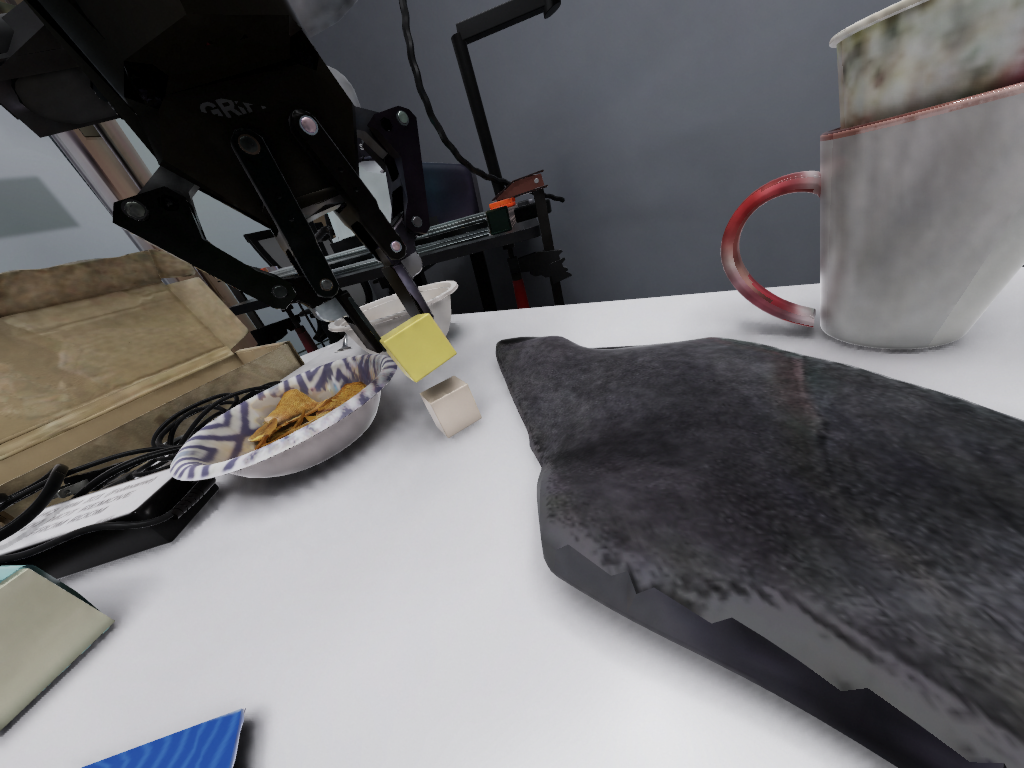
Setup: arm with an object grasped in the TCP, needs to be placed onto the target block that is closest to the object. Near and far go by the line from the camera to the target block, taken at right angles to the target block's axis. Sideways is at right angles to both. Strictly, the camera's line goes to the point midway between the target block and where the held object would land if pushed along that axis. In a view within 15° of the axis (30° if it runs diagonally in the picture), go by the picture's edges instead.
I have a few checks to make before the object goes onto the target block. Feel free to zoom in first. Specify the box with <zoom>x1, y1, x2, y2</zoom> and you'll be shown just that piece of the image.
<zoom>370, 310, 510, 450</zoom>
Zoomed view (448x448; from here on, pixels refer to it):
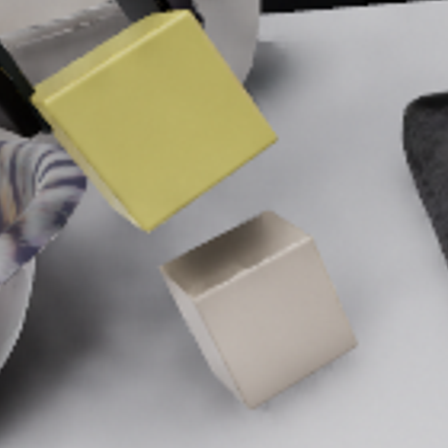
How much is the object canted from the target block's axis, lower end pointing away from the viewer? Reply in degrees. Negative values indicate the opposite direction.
-6
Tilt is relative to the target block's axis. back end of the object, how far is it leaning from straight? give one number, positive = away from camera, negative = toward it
+6°
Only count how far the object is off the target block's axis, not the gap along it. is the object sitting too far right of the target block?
no
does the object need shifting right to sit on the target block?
yes
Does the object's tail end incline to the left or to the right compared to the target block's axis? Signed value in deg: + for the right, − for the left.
-11
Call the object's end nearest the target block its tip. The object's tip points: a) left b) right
b
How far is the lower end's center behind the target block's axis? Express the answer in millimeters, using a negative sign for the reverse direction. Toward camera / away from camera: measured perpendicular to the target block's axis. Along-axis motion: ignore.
-2.2
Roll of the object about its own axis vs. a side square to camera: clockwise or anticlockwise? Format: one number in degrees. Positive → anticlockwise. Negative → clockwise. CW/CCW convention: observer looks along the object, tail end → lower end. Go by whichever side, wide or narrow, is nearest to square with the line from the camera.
9
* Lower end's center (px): (194, 177)
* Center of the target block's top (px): (233, 250)
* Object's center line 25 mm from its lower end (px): (117, 66)
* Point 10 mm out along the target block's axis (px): (215, 207)
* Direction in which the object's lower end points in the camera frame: [0.46, 0.79, 0.41]
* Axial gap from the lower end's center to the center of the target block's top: 18.3 mm
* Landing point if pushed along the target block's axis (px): (229, 256)
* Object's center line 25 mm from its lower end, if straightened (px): (142, 56)
